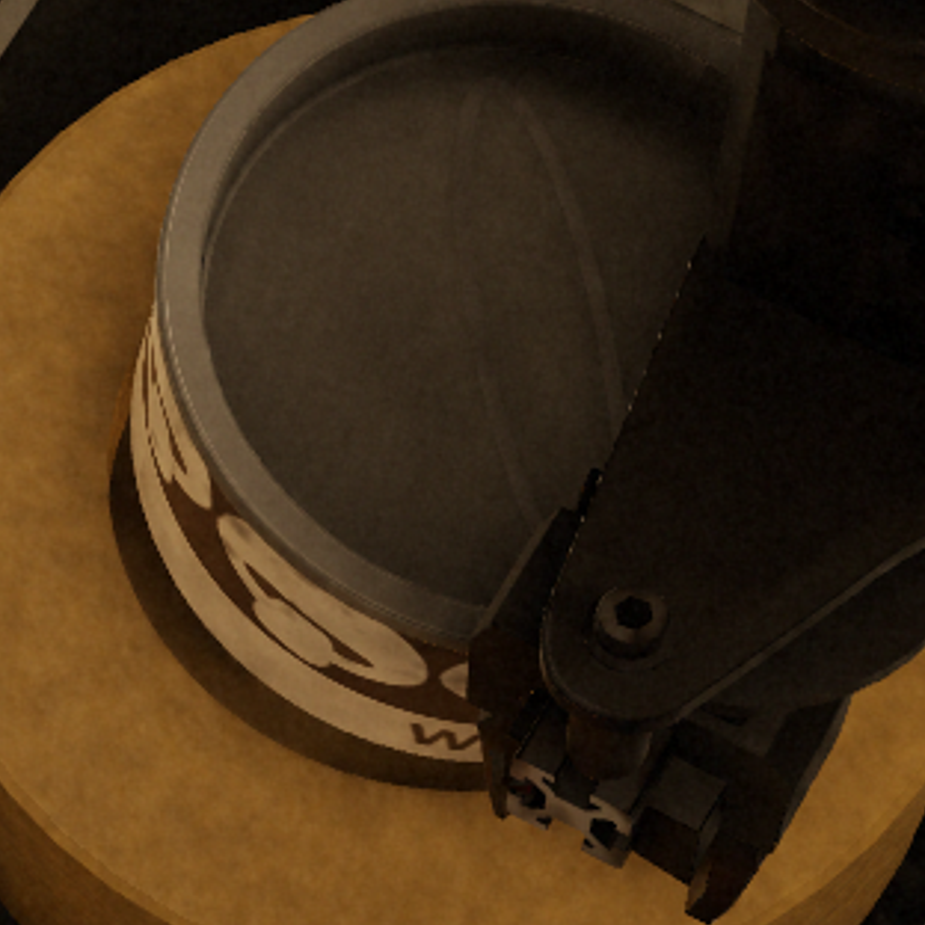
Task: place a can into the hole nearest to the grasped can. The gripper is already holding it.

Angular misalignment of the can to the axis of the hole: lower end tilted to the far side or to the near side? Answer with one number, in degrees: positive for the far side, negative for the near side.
3
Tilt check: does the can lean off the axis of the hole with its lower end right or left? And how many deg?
Left, 7°
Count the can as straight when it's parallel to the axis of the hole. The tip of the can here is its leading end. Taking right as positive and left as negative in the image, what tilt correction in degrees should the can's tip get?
7°
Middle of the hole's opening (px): [453, 472]
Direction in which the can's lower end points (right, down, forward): [-0.14, 0.37, 0.92]
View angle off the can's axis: 26°
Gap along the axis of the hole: 5.8 mm
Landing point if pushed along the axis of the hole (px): [464, 470]
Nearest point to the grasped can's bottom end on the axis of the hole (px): [457, 443]
